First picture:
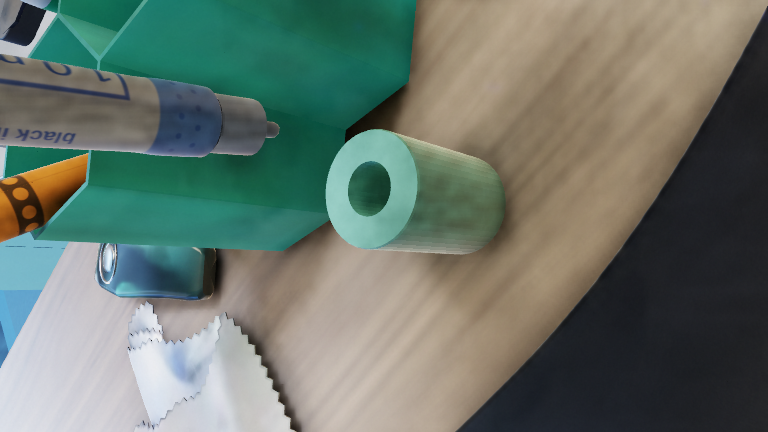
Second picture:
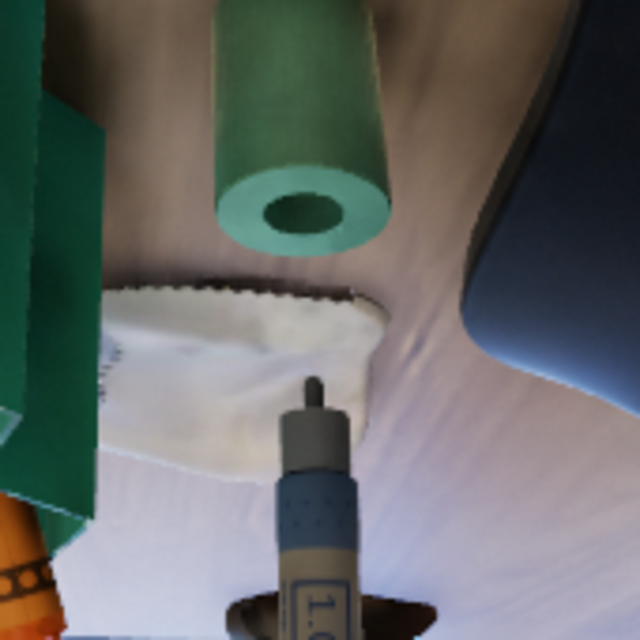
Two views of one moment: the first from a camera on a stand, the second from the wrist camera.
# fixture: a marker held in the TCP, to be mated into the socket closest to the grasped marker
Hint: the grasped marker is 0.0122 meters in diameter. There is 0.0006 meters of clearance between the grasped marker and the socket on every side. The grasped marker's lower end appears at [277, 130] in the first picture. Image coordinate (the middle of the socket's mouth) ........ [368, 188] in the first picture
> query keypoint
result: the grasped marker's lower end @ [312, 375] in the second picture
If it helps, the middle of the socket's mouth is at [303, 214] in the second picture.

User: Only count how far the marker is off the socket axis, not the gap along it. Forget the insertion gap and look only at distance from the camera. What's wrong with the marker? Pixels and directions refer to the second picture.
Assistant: Too close to the camera.
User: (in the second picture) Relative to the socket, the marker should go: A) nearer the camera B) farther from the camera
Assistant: B
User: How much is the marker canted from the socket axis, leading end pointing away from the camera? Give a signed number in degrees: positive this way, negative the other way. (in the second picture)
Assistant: -6
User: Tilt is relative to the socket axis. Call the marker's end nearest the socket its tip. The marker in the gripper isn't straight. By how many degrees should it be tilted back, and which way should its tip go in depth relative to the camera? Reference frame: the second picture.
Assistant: 6°, tip away from the camera
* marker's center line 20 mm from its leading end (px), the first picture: [182, 119]
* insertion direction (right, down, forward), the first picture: [0.62, 0.08, 0.78]
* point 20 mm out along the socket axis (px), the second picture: [308, 319]
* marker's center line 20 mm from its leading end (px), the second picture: [317, 506]
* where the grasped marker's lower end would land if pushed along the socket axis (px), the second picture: [304, 185]
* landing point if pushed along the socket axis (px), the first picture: [387, 157]
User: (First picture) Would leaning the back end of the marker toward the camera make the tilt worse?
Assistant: No
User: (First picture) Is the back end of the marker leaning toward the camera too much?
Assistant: No
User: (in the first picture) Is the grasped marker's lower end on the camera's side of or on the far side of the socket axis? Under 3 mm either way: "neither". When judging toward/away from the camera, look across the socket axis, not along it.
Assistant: camera's side
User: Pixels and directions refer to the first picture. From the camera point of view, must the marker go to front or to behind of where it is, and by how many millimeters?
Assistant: To behind, 3.7 mm
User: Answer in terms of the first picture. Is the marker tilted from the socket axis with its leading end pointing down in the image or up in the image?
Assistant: up
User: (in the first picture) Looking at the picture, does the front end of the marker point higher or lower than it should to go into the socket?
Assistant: higher
